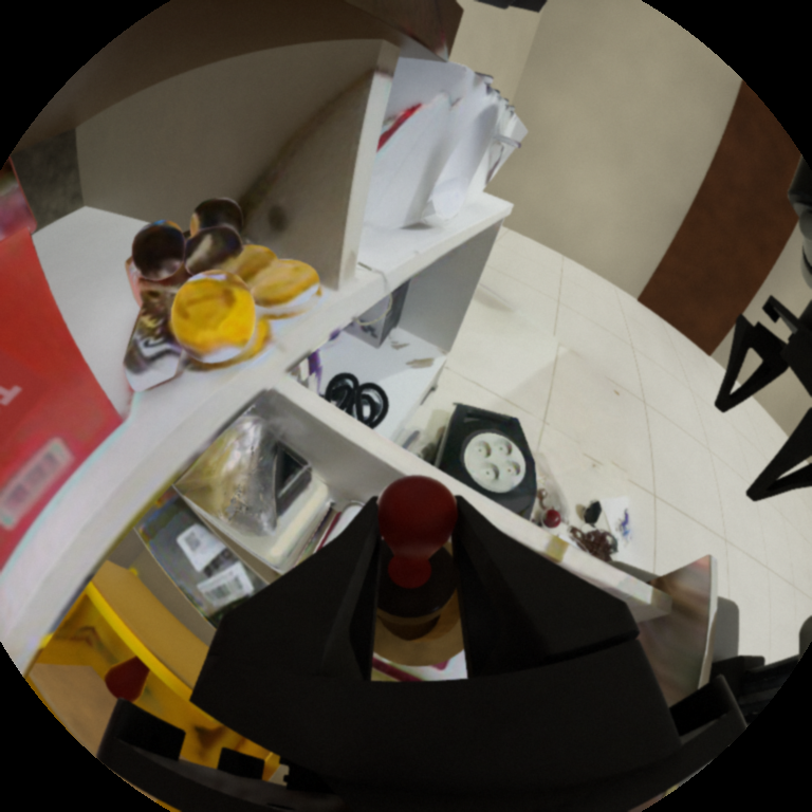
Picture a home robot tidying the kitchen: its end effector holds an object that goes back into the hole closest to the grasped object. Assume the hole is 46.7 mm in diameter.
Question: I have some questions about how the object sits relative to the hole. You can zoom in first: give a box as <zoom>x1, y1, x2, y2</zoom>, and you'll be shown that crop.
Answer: <zoom>290, 450, 520, 680</zoom>
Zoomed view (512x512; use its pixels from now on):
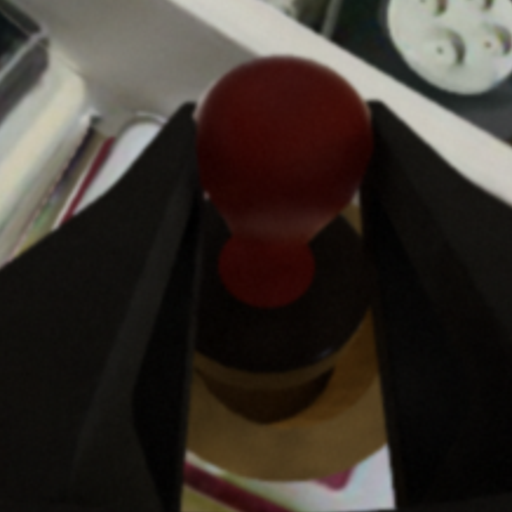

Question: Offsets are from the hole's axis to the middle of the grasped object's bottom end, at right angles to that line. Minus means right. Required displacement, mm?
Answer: -8 mm

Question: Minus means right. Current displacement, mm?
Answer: 8 mm

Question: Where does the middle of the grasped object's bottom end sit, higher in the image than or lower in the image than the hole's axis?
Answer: higher

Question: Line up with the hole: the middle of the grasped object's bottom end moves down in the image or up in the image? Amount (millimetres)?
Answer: down, 6 mm

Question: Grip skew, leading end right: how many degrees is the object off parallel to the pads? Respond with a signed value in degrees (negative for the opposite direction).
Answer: -3

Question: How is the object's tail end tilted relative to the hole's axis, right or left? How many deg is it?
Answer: left, 9 deg

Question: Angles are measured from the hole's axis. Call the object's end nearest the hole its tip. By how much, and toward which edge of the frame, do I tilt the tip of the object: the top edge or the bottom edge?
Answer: 14° toward the top edge

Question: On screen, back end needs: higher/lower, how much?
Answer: Lower, 14°

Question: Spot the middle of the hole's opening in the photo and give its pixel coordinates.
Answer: (290, 330)

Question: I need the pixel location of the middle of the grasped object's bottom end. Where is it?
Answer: (262, 297)

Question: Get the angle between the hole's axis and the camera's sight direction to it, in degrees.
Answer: 16 deg

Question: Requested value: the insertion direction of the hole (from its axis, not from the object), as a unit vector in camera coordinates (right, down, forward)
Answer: [-0.21, 0.63, 0.74]

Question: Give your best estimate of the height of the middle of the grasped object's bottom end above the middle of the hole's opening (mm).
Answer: 9 mm

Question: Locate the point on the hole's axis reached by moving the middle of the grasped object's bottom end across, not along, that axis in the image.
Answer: (300, 325)

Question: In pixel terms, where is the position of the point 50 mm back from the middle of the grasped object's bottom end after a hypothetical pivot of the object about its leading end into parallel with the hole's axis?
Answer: (332, 249)

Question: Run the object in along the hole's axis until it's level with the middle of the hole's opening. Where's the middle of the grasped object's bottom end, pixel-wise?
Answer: (253, 303)
